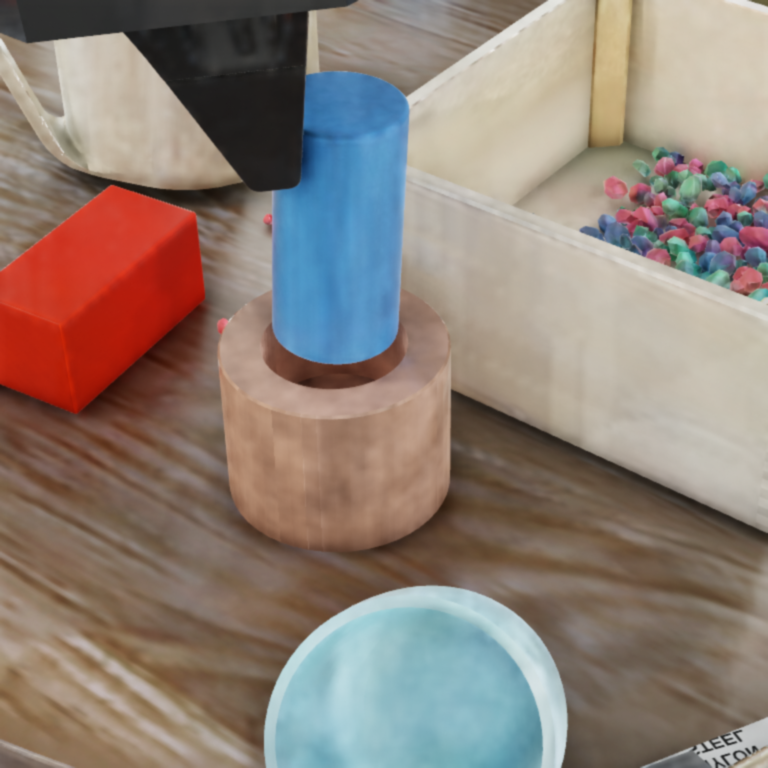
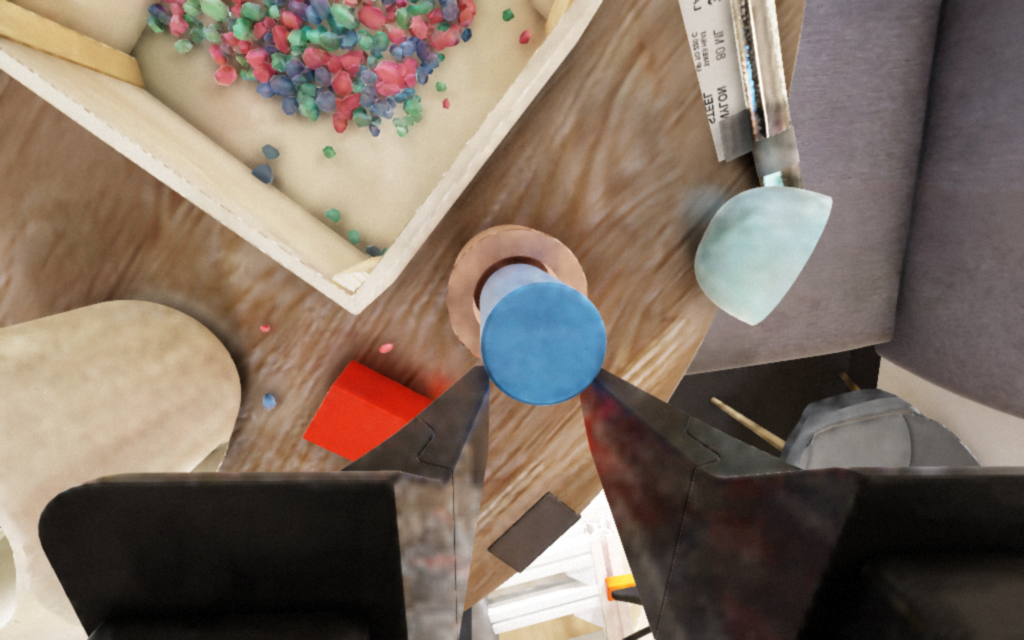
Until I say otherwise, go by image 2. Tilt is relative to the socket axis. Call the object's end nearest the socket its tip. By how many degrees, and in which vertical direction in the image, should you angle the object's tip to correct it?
3° up
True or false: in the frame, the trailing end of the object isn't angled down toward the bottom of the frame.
True
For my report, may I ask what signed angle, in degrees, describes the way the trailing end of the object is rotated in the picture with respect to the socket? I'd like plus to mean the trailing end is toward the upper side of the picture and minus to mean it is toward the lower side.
+3°
